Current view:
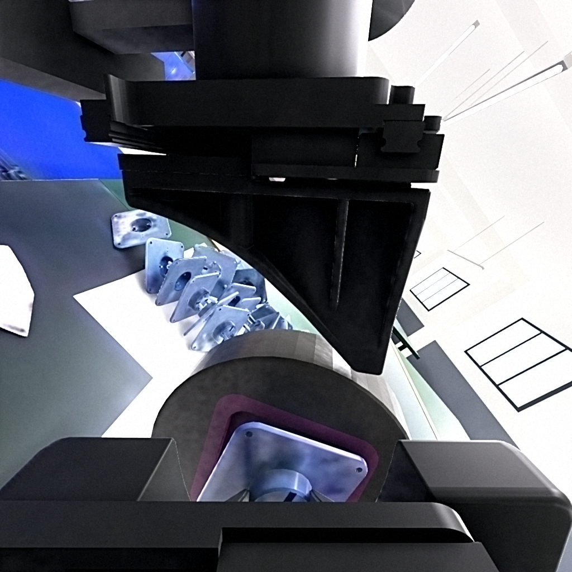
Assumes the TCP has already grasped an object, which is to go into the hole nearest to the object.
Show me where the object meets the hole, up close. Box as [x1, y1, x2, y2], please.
[200, 282, 490, 572]
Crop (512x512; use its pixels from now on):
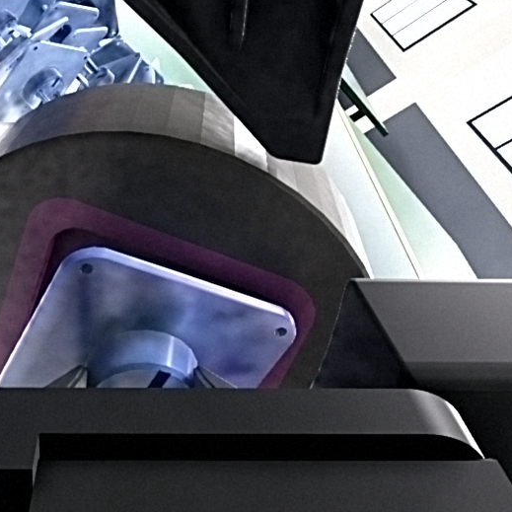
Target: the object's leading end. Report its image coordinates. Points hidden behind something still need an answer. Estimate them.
(141, 358)
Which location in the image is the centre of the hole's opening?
(135, 348)
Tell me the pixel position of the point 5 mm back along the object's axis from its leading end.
(141, 377)
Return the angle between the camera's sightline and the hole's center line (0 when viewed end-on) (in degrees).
50 degrees
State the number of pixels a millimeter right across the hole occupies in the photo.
3.4
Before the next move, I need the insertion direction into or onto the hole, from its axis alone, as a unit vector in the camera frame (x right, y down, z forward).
[0.14, -0.27, 0.95]
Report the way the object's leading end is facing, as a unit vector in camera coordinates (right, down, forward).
[-0.03, -0.36, 0.93]
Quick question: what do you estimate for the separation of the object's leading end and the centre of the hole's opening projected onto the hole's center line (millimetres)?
9.8 mm
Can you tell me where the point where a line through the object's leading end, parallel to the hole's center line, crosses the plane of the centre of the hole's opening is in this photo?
(146, 327)
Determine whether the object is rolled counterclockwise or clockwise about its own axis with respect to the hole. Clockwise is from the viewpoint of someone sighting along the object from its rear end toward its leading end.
clockwise
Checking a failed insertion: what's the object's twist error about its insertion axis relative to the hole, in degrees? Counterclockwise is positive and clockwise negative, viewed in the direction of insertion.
-8°
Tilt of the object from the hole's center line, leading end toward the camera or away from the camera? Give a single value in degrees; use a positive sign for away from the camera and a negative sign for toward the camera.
-4
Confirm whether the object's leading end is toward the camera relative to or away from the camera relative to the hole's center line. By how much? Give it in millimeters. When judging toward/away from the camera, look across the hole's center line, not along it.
toward, 8.8 mm
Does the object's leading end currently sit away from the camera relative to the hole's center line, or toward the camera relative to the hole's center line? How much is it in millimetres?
toward, 8.8 mm
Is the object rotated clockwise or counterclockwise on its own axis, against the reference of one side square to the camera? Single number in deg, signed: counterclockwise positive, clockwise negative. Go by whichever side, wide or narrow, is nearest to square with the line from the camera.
-25
